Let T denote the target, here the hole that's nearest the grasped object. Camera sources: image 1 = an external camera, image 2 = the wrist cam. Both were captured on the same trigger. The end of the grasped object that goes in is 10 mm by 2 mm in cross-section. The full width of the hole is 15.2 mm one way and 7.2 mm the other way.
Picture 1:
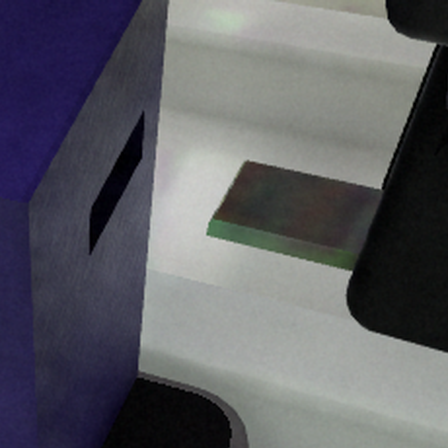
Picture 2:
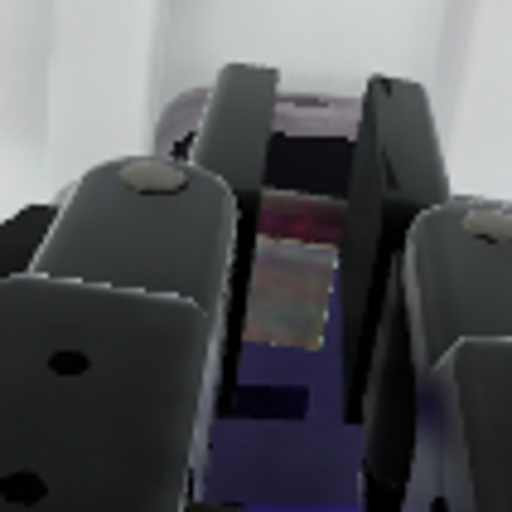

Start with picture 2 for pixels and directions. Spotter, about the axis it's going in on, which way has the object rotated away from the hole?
Clockwise

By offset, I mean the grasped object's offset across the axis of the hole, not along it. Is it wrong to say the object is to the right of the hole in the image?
No

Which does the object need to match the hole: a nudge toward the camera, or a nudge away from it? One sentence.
It needs a nudge away from the camera.

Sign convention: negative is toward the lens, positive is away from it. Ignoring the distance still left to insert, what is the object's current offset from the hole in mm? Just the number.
-3
